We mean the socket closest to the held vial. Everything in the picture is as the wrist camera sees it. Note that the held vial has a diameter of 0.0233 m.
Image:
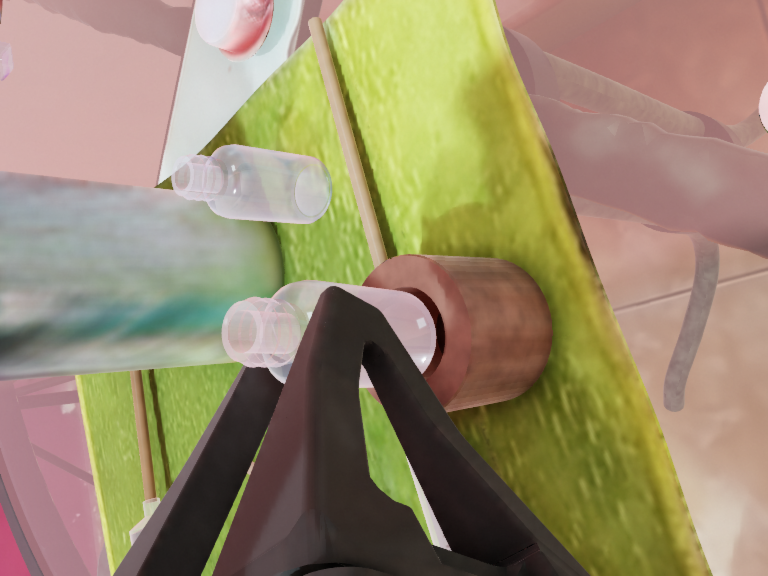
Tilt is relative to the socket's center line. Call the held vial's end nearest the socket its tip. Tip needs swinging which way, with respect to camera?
Toward the camera.
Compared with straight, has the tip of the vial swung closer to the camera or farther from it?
farther
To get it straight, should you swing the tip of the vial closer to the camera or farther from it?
closer
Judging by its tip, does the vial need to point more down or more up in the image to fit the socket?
up
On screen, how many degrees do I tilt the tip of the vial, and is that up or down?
4°, up
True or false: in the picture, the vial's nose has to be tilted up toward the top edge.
True
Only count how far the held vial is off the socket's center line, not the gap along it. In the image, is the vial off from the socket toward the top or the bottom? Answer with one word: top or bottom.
bottom
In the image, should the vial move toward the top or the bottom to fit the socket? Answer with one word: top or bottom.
top
